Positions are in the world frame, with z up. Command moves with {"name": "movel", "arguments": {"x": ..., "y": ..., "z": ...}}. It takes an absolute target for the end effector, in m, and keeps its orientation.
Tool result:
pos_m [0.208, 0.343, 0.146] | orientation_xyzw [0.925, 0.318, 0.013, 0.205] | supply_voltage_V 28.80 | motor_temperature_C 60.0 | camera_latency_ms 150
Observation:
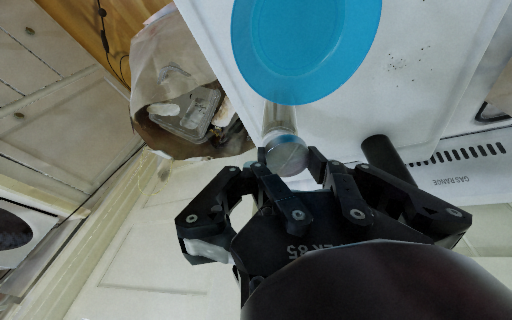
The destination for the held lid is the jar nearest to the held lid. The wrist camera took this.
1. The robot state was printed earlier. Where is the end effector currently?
[0.208, 0.343, 0.146]
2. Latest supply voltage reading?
28.80 V
